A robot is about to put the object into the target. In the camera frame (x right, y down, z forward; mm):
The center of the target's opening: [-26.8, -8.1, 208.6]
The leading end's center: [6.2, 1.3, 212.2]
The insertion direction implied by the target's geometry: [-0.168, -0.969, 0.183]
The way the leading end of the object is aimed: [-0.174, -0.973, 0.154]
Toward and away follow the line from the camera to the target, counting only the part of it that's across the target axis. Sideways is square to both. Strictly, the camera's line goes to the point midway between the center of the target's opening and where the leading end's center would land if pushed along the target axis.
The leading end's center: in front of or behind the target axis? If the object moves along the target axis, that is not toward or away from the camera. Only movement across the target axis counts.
Behind

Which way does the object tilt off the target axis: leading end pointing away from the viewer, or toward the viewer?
Toward

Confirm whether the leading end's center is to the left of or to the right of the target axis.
Right

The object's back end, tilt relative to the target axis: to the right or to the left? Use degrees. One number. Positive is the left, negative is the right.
-0.4
